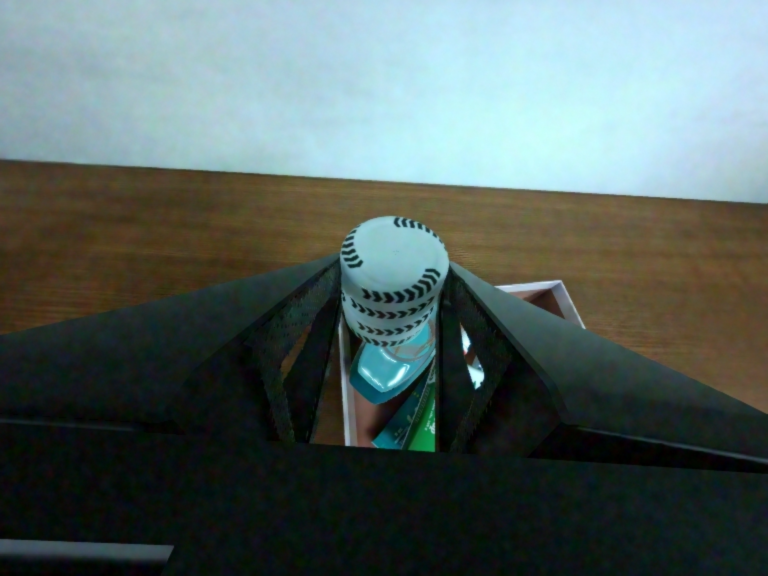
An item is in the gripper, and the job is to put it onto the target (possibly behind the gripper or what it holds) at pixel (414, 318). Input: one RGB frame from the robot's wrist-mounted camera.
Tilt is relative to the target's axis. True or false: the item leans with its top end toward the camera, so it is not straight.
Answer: False

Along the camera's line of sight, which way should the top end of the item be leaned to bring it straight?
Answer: Toward the camera

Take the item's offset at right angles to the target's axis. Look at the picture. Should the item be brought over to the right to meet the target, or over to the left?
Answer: right

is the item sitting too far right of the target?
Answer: no
